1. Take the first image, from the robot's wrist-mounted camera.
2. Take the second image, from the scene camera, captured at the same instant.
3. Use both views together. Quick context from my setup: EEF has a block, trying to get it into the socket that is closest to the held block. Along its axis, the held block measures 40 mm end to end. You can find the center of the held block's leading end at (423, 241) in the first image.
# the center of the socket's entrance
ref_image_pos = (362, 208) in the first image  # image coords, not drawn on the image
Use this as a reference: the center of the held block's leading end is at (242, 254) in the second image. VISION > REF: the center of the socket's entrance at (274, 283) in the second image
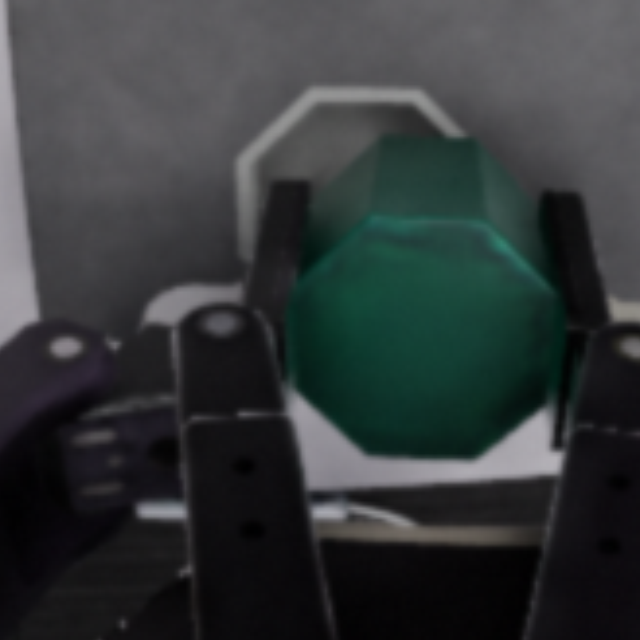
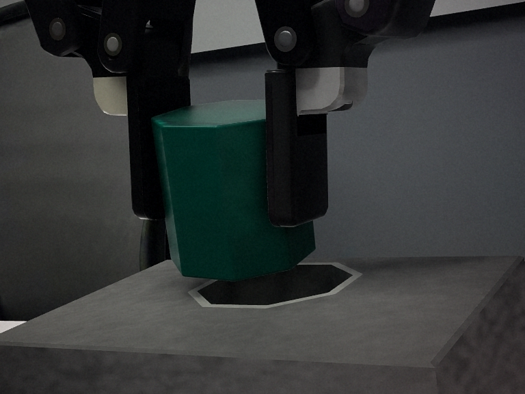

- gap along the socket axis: 7 mm
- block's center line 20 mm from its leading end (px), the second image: (235, 184)
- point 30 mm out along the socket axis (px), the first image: (368, 297)
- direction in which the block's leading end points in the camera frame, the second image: [0.10, 0.96, 0.27]

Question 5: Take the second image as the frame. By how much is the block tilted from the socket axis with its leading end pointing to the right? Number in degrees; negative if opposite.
-1
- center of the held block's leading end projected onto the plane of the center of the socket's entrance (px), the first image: (420, 222)

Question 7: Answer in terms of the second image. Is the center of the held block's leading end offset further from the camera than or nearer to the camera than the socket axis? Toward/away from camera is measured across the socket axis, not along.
further

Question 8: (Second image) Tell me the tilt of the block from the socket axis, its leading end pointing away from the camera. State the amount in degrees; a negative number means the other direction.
7

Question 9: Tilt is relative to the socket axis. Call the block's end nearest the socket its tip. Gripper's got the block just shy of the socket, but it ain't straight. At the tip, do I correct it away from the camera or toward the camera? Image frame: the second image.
Toward
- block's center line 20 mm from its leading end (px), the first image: (423, 290)
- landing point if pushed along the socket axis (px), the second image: (246, 280)
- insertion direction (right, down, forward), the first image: [-0.07, -0.41, 0.91]

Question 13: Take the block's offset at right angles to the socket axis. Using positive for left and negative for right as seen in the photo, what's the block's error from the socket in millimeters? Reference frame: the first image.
-10 mm

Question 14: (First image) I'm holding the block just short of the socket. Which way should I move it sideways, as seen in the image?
Left.
